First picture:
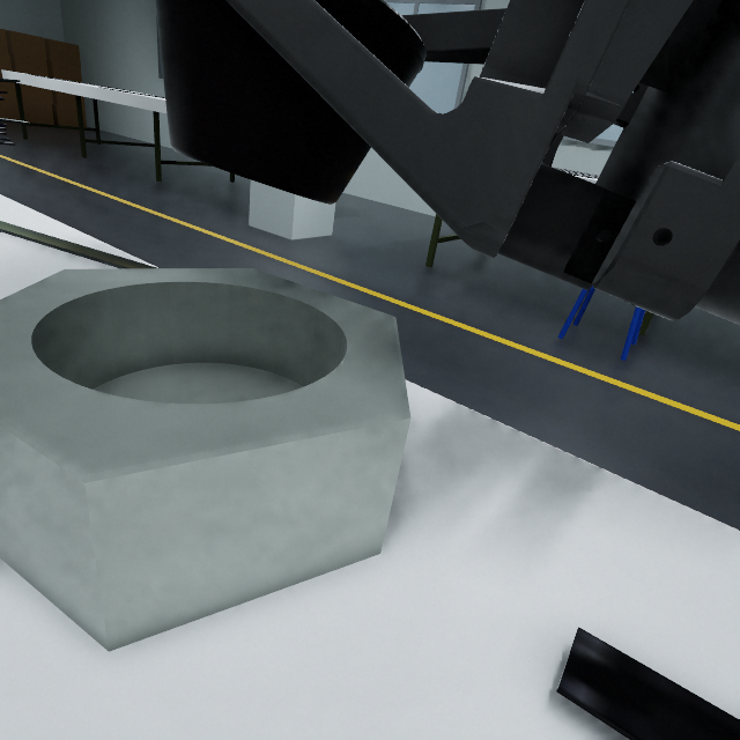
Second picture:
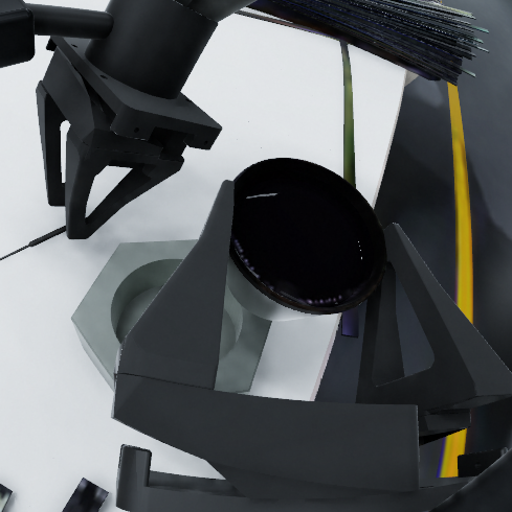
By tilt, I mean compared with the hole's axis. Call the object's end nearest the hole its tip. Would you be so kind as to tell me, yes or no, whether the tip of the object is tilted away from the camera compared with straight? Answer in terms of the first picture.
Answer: No

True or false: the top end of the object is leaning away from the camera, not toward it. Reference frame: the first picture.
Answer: True

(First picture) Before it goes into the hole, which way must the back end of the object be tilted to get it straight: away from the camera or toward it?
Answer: The back end must be tilted 4° toward the camera.

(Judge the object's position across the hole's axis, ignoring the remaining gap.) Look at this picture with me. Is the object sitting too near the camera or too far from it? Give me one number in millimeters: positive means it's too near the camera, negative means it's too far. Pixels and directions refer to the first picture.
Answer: -39.4 mm

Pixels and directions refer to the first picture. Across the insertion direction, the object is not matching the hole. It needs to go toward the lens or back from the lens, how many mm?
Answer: Toward the lens, 39.4 mm.

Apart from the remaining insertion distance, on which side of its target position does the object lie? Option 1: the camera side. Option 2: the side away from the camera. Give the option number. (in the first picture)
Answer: 2

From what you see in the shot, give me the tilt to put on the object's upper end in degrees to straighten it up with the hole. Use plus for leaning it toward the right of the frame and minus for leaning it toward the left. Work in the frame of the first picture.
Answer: -11°

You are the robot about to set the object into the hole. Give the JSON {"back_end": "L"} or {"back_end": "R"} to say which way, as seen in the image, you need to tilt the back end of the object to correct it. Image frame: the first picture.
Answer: {"back_end": "L"}

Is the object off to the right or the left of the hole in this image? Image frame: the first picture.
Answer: The right

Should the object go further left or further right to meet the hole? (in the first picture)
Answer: left

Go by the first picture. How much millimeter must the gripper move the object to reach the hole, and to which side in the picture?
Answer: 11.1 mm to the left
